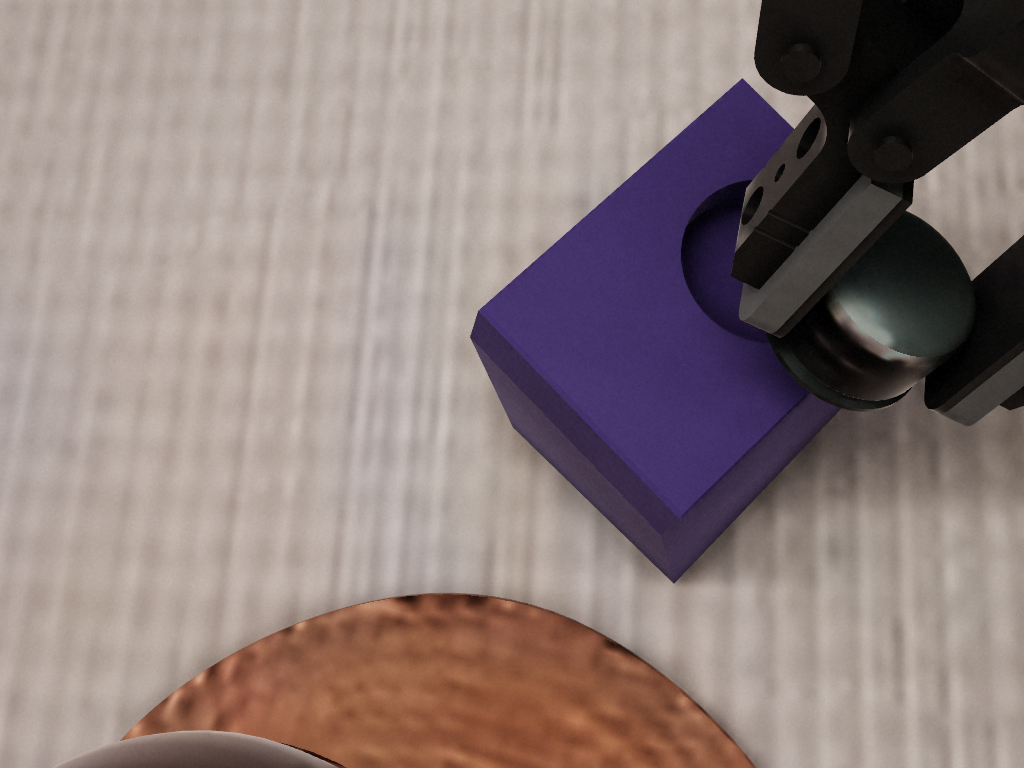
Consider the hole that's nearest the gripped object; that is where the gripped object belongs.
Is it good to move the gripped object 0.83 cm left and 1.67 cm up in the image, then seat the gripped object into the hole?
Not yet. Swing the gripped object's rear end 15° left and 12° down in the image, pivoting on its leading end. Then make that move, and push it straight in.
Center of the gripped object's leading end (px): [840, 330]
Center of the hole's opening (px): [765, 260]
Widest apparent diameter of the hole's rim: 174 px
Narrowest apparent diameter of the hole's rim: 158 px
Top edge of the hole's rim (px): [762, 179]
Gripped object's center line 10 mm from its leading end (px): [874, 301]
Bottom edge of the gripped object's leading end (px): [856, 411]
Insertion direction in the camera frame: [-0.12, 0.26, 0.96]
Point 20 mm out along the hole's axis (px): [799, 218]
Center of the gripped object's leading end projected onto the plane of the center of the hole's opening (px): [816, 352]
